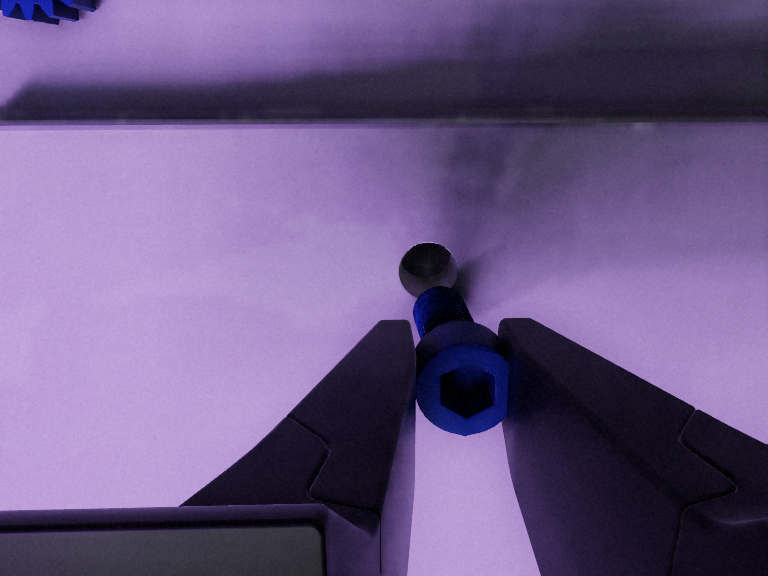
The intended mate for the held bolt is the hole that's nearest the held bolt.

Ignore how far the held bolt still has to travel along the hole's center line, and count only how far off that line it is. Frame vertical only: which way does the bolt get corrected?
Toward the top
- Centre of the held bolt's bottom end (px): (439, 309)

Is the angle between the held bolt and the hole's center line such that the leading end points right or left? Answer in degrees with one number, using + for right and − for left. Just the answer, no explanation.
-1.7

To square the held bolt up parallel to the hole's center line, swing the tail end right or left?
Left
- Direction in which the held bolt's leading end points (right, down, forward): [-0.02, -0.33, 0.94]

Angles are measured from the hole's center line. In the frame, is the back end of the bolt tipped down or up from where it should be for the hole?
down
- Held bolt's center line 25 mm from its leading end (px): (455, 380)
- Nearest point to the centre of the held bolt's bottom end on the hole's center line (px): (428, 273)
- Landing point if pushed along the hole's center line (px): (438, 307)
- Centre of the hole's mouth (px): (428, 271)
